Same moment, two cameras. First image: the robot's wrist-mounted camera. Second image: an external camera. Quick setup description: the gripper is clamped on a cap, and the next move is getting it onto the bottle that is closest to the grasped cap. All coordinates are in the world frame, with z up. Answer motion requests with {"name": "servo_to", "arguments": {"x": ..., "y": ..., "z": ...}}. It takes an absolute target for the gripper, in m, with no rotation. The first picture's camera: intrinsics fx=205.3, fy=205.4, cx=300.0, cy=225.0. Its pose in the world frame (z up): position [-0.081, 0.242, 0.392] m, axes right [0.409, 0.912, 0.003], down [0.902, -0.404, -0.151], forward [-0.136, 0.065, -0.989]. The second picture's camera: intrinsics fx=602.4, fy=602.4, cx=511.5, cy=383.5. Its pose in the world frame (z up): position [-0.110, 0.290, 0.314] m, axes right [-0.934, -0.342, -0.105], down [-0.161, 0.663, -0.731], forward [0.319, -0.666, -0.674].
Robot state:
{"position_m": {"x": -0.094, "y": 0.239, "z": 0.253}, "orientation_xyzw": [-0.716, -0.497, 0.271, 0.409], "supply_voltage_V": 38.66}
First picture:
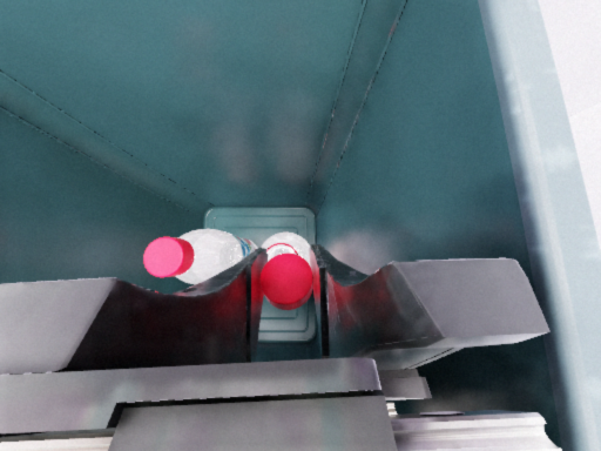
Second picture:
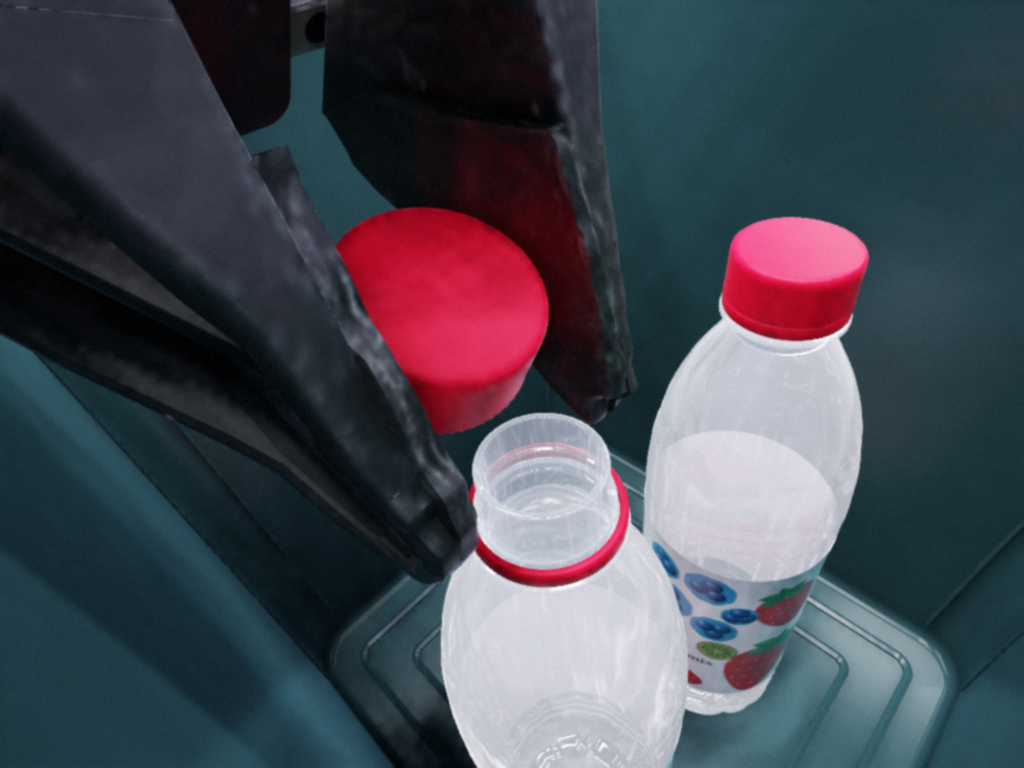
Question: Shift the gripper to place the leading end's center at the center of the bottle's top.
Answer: {"name": "servo_to", "arguments": {"x": -0.109, "y": 0.236, "z": 0.226}}
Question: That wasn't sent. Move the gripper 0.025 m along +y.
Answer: {"name": "servo_to", "arguments": {"x": -0.094, "y": 0.264, "z": 0.253}}
